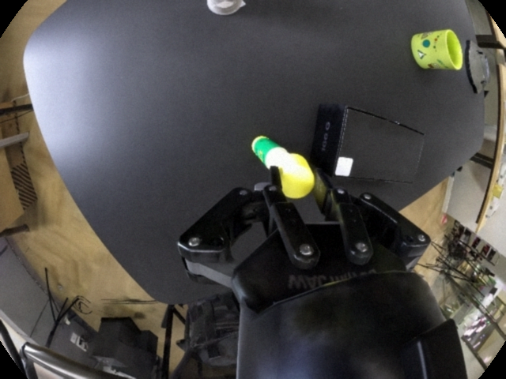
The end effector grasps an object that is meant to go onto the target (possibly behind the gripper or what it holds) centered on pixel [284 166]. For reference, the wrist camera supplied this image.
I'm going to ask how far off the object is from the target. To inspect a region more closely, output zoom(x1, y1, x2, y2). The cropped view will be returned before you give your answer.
zoom(220, 100, 320, 200)
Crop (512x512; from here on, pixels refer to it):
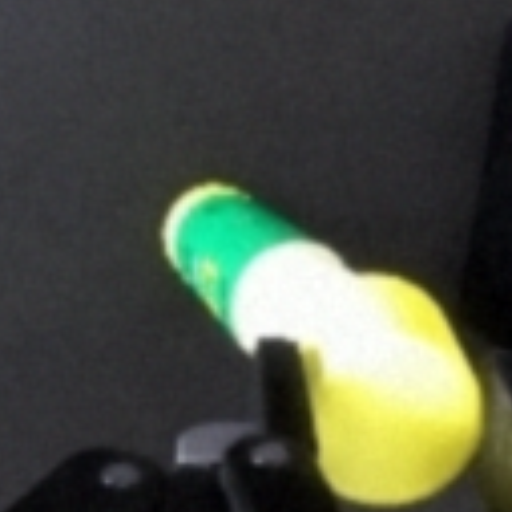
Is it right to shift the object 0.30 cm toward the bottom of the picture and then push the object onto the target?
No. Tilt the object's back end 12.0° right and 6.0° toward the top of the picture, pivoting on its leading end. Then make that move, and guide it straight on.
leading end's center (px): (369, 353)
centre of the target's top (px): (330, 339)
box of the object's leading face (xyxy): [285, 274, 450, 428]
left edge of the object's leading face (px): (286, 350)
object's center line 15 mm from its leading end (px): (381, 389)
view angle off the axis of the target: 25.3°
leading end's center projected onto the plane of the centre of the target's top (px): (335, 324)
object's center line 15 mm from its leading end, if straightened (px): (399, 380)
